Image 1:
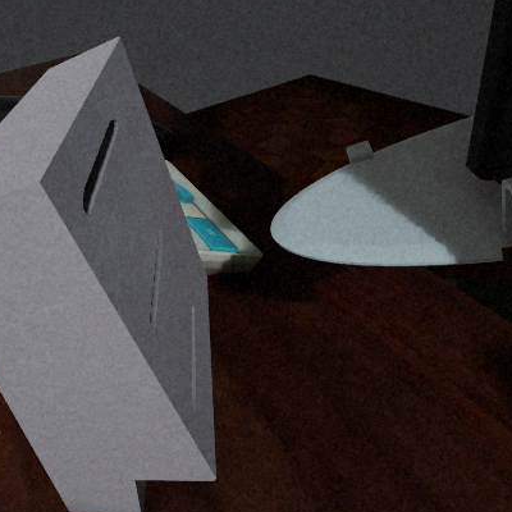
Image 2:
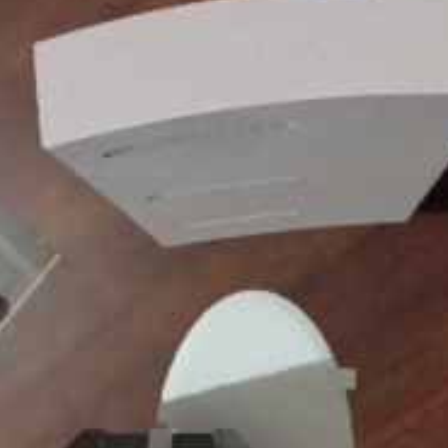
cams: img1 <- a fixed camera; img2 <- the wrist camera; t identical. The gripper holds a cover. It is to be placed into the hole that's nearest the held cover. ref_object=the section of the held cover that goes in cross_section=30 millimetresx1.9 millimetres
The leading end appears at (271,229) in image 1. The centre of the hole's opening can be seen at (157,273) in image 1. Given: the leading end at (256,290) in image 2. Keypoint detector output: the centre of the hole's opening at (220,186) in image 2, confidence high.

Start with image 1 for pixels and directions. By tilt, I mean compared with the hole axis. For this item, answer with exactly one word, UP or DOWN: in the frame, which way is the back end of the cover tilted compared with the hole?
UP
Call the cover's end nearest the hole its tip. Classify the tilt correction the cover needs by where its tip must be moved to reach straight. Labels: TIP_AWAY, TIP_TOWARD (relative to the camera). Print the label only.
TIP_TOWARD
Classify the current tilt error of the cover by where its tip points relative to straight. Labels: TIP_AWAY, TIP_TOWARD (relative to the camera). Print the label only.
TIP_AWAY
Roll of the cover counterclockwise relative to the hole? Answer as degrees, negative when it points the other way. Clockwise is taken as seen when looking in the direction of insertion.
-6
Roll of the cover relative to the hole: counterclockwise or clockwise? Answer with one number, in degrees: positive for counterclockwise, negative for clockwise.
-6
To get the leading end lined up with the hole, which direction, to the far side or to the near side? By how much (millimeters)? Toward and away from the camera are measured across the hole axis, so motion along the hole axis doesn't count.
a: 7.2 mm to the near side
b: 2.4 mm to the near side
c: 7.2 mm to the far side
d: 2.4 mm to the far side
b
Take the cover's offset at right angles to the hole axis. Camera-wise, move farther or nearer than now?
Nearer
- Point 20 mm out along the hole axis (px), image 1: (259,253)
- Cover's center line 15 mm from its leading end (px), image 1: (363,205)
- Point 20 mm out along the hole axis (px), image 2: (233,280)
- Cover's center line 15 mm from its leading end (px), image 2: (255,366)
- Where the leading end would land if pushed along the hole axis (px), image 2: (240,181)
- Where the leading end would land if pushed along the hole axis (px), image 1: (156,255)
